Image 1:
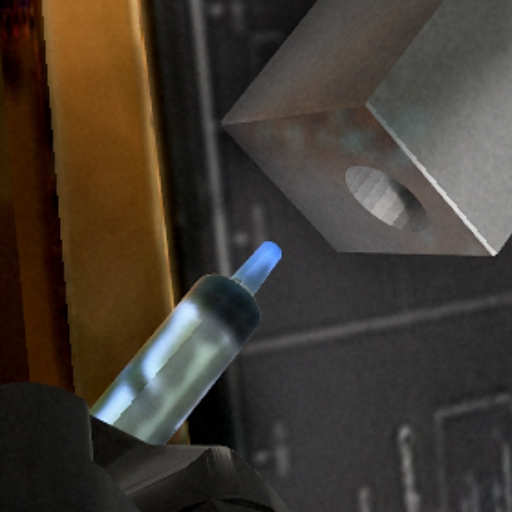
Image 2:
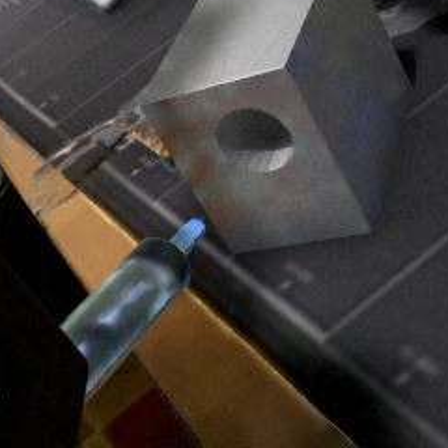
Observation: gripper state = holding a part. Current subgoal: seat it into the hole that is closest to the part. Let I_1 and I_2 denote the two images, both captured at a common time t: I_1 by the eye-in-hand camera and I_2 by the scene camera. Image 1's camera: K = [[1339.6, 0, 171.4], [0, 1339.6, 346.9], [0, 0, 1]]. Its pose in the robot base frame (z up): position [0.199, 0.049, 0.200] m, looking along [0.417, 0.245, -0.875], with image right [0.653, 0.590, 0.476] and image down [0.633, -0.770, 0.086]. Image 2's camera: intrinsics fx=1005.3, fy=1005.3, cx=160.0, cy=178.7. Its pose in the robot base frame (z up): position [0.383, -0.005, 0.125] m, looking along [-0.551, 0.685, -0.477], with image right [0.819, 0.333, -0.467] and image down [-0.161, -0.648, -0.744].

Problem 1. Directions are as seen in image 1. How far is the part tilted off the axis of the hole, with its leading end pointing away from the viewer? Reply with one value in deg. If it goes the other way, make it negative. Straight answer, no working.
+13
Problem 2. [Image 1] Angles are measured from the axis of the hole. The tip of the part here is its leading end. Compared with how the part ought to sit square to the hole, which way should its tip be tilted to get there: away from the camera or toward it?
Toward it
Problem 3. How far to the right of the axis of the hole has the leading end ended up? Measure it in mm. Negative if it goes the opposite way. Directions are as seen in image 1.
-9.4
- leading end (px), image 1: (273, 248)
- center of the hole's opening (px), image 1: (386, 199)
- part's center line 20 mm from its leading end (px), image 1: (200, 337)
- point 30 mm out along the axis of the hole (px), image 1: (276, 347)
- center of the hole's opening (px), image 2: (254, 140)
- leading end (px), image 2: (198, 225)
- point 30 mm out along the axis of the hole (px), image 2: (207, 250)
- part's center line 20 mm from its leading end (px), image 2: (141, 288)
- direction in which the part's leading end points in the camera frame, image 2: [0.52, -0.51, 0.69]
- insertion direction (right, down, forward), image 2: [0.33, -0.65, 0.68]
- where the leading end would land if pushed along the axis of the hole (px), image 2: (225, 164)
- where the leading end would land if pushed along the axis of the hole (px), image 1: (338, 162)
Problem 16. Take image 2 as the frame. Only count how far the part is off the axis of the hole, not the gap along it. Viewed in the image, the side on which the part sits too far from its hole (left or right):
Left
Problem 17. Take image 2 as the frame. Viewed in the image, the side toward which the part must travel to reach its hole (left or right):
Right
